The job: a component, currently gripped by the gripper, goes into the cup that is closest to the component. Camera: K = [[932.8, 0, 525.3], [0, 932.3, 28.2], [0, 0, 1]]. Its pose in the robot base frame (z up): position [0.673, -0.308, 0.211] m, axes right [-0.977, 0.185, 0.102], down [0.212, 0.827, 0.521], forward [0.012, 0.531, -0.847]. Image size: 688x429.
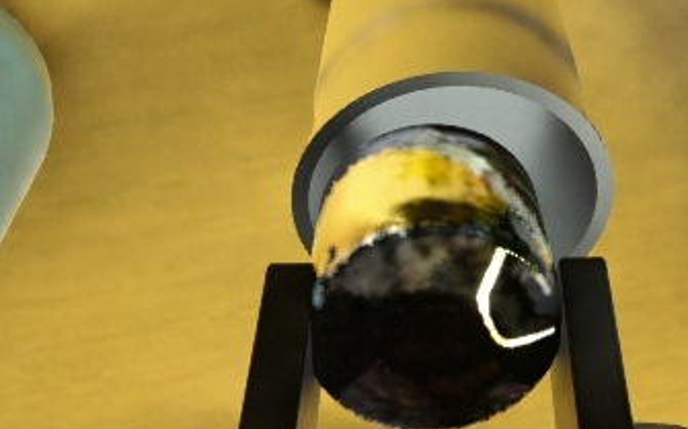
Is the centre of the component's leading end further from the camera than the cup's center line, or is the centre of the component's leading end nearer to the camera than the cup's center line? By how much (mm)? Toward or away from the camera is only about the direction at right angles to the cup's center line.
Nearer, 3 mm
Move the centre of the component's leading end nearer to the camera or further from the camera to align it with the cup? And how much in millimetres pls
Further, 3 mm
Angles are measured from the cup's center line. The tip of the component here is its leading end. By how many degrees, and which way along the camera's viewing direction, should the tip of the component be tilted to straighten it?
9° toward the camera
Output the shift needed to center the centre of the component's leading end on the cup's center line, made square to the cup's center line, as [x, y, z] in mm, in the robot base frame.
[-3.9, 4.0, 0.0]
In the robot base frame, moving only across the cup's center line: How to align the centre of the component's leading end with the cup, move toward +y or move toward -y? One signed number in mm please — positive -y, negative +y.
-4
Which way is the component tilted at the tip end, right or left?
Left
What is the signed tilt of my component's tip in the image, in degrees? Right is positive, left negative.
-2°
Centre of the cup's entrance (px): (455, 200)
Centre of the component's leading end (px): (429, 218)
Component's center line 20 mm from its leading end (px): (434, 294)
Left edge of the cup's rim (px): (309, 208)
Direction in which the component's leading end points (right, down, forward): [-0.13, -0.39, 0.91]
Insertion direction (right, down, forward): [-0.10, -0.52, 0.85]
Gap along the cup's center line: 8 mm
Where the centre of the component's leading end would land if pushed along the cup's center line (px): (428, 188)
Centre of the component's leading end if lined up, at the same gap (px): (457, 230)
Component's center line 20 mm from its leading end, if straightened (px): (431, 309)
